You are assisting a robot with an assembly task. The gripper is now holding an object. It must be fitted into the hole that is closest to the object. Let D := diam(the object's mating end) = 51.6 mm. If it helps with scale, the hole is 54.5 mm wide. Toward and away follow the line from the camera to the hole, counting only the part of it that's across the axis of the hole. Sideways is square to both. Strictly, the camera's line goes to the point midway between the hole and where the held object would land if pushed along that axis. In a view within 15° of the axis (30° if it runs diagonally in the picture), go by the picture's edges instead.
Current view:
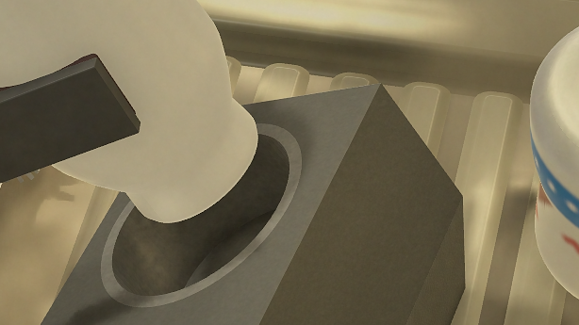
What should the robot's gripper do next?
Move the object 7.4 mm left and 1.4 mm toward the camera. Then guide it straight in.
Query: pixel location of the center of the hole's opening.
(198, 212)
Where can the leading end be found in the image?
(200, 169)
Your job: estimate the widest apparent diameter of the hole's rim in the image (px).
214 px
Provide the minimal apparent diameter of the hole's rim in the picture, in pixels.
109 px
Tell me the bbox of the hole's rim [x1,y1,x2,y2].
[112, 133, 289, 296]
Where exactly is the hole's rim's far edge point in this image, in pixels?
(166, 172)
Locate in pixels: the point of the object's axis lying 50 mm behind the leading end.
(77, 32)
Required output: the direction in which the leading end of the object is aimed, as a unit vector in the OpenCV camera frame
[0.55, 0.64, 0.54]
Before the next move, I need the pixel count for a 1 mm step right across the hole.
3.9
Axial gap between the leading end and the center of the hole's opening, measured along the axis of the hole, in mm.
8.5 mm
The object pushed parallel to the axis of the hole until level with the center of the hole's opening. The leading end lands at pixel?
(219, 191)
